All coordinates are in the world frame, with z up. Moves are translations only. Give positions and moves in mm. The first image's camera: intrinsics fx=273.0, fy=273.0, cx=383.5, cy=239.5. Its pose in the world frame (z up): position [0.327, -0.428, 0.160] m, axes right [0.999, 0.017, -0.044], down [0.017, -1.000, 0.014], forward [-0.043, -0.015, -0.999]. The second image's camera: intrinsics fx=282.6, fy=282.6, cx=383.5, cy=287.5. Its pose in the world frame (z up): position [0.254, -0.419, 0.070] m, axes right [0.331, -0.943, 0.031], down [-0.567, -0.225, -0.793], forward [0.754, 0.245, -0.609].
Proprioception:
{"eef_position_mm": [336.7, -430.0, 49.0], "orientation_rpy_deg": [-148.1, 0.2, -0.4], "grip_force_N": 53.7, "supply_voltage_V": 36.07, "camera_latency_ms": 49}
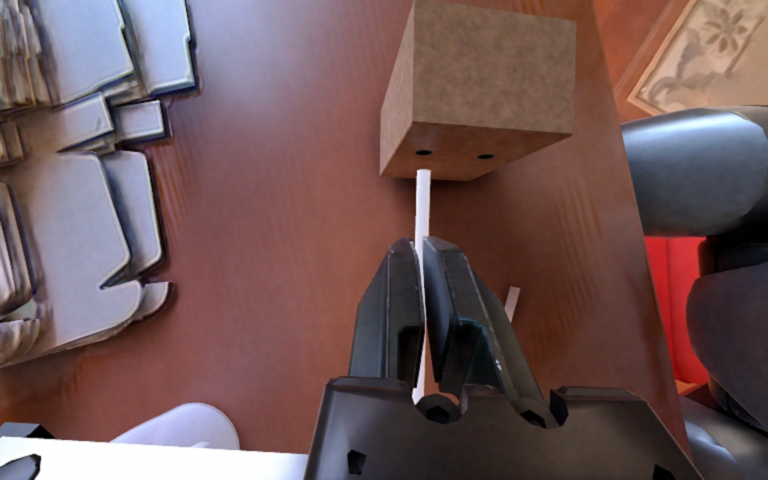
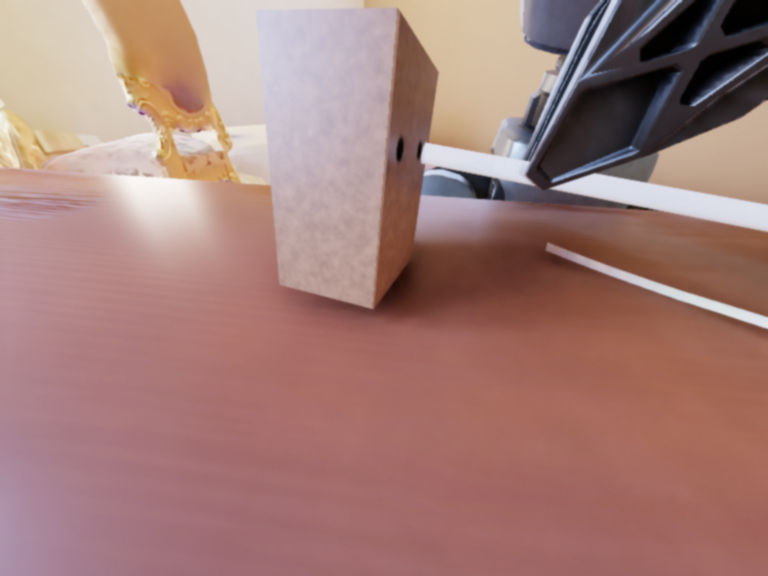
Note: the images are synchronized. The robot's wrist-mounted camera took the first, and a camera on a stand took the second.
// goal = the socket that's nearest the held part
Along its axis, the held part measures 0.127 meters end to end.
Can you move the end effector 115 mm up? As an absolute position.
[336.7, -430.0, 164.0]

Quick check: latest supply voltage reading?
36.07 V
